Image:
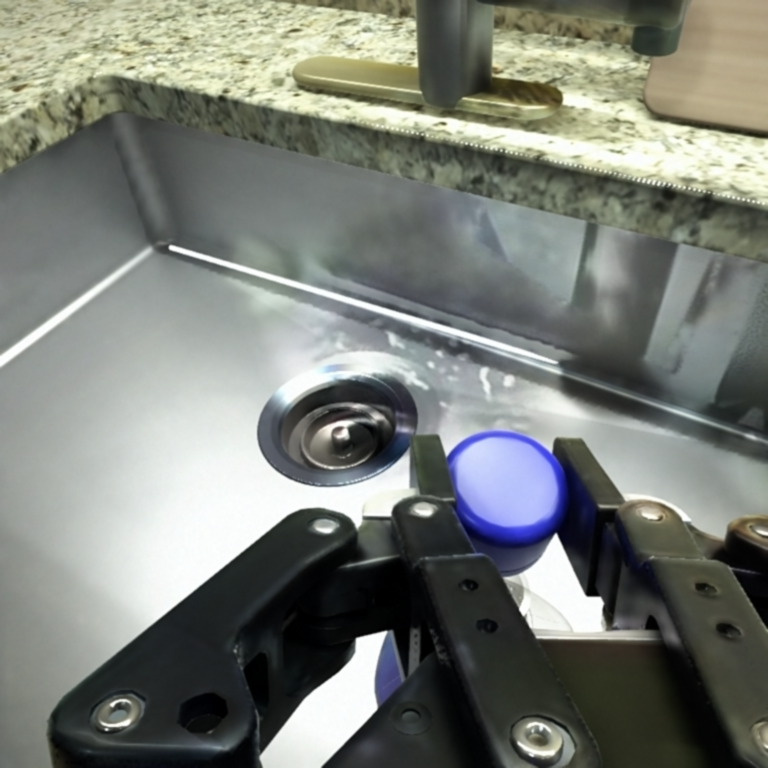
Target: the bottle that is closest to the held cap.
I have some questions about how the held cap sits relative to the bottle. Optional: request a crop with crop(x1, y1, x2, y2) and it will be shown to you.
crop(380, 410, 650, 680)
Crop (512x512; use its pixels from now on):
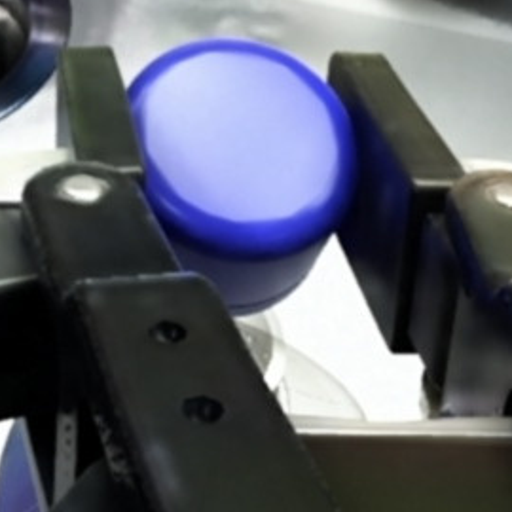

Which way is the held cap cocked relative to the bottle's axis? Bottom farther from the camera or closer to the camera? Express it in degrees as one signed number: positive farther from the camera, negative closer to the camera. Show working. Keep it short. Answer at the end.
Bottom at (211, 210)
20 mm back along its center line: (236, 141)
If it were straight, that would be at (217, 122)
The difference has a component of 15.3 px closer to the camera
At about 6.65 px/mm, that's 15.3 / 6.65 = 2.3 mm
Its upper end leans asin(2.3 / 20) = 7° that way, so its bottom points farther from the camera
Final answer: 7

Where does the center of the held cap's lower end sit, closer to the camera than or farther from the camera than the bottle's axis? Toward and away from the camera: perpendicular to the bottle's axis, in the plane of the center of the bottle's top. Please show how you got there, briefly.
Bottom at (211, 210), bottle at (200, 340)
Gap along the axis ≈ 31.7 mm
Pushed straight on, it lands at (202, 323)
Its miss has a component of 16.6 px farther from the camera
Scale that way ≈ 6.07 px/mm
Offset = 16.6 / 6.07 = 2.7 mm
Final answer: Farther
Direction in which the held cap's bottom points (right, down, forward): [-0.03, 0.59, 0.81]
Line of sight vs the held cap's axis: 27°
